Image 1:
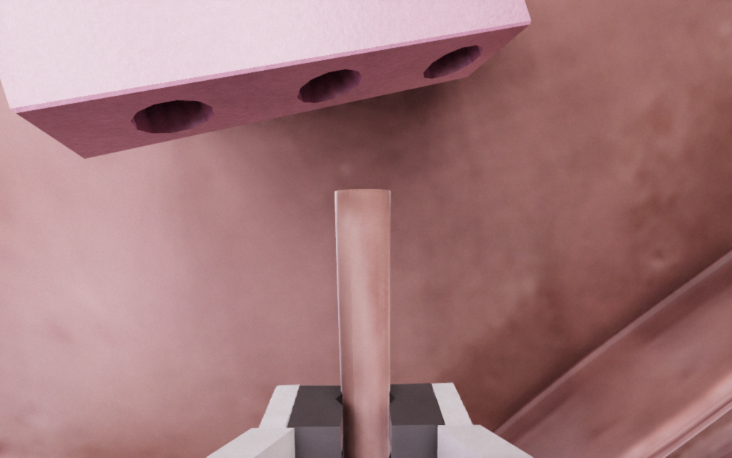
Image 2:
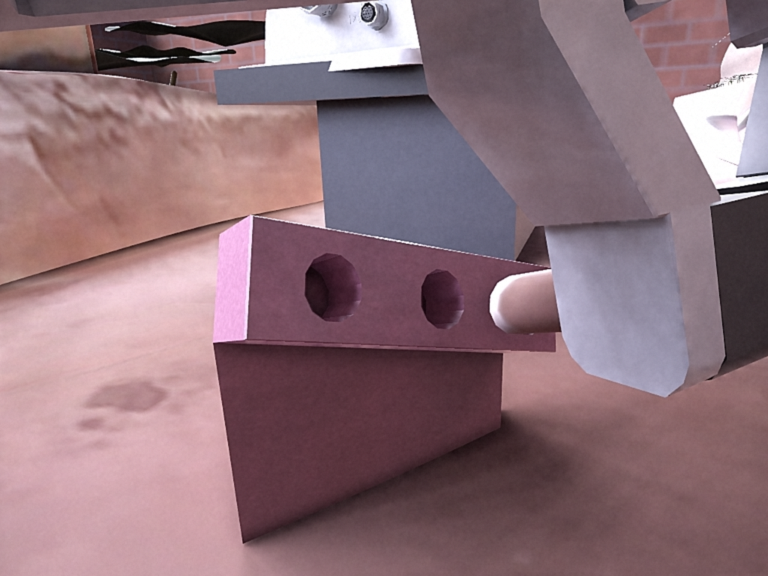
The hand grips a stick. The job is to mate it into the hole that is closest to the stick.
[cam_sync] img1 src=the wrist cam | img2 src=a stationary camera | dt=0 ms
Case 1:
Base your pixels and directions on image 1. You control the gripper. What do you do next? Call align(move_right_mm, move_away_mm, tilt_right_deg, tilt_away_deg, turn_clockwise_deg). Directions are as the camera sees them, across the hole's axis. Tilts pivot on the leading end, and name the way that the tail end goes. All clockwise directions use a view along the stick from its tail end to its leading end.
align(0.1, -3.3, 17, 0, 0)
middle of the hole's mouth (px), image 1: [329, 87]
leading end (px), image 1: [362, 191]
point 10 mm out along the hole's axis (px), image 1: [345, 134]
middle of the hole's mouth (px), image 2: [442, 299]
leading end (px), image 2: [514, 305]
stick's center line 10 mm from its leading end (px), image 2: [543, 305]
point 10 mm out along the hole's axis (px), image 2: [471, 295]
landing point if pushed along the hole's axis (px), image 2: [445, 312]
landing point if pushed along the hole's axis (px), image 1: [330, 92]

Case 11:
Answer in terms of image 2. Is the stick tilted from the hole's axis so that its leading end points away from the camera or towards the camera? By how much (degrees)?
away, 17°

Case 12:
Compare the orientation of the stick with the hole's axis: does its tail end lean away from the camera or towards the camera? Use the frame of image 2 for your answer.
towards
